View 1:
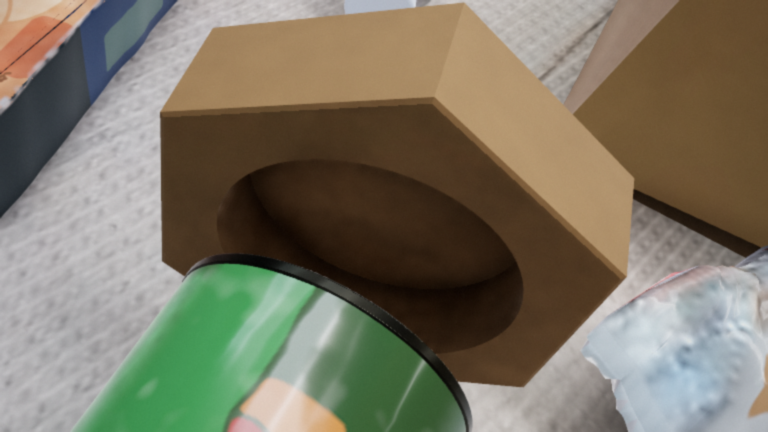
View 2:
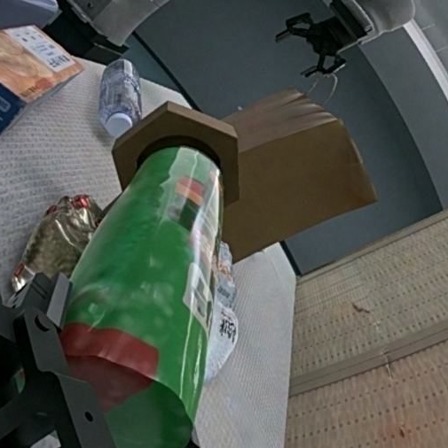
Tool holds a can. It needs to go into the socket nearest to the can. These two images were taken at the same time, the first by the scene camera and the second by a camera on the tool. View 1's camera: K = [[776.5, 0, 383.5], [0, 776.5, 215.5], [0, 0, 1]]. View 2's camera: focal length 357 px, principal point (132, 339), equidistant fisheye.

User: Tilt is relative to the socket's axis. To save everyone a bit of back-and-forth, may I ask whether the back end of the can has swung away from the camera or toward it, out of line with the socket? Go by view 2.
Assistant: Toward
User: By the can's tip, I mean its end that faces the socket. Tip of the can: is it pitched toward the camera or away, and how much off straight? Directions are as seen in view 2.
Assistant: Away, 8°
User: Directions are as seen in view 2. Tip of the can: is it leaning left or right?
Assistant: Right.
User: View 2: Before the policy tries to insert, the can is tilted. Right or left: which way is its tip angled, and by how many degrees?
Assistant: Right, 8 degrees
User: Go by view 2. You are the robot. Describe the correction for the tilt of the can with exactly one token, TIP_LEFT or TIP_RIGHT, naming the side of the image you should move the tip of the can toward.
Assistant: TIP_LEFT
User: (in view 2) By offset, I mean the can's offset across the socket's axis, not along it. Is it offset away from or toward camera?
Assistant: Toward
